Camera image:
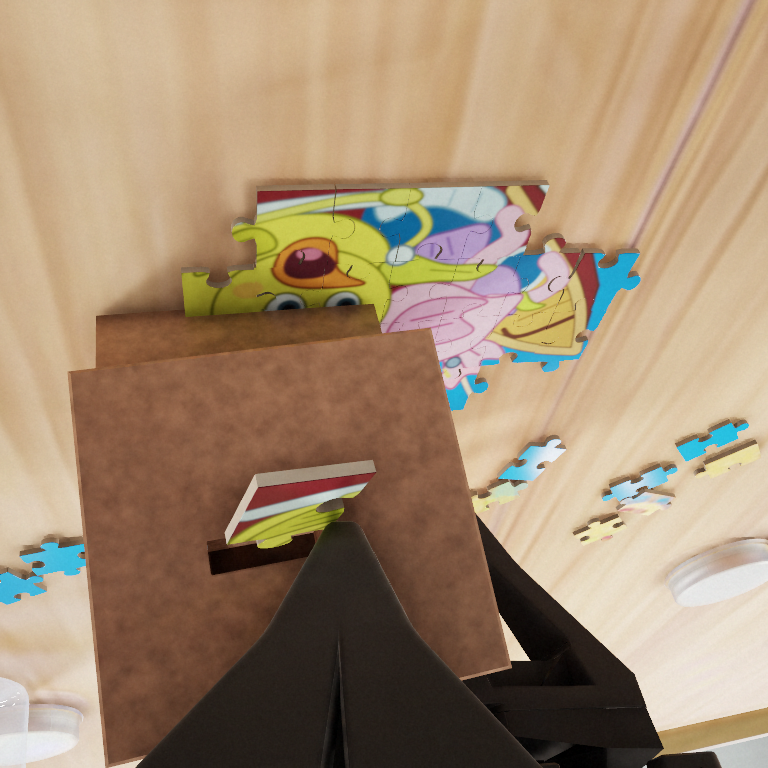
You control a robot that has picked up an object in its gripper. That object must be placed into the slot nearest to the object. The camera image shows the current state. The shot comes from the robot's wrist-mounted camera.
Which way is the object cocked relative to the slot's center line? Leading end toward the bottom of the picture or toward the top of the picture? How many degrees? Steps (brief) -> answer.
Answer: Leading end at (270, 541)
20 mm back along its center line: (306, 489)
If it were straight, that would be at (281, 521)
The difference has a component of 34.2 px toward the top of the picture
At about 8.07 px/mm, that's 34.2 / 8.07 = 4.2 mm
Its rear end leans asin(4.2 / 20) = 12° that way, so its leading end points toward the bottom of the picture
=> Down, 12°
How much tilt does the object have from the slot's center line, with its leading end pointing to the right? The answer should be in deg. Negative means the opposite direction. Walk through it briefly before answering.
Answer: Leading end at (270, 541)
20 mm back along its center line: (306, 489)
If it were straight, that would be at (281, 521)
The difference has a component of 24.4 px to the right
At about 8.1 px/mm, that's 24.4 / 8.1 = 3.0 mm
Its rear end leans asin(3.0 / 20) = 9° that way, so its leading end points to the left
=> -9
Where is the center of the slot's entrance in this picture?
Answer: (269, 547)
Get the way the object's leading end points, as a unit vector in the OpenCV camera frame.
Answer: [-0.34, 0.49, 0.80]
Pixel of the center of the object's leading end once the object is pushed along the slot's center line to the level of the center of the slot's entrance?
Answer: (267, 547)
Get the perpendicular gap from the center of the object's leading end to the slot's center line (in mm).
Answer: 0.2 mm
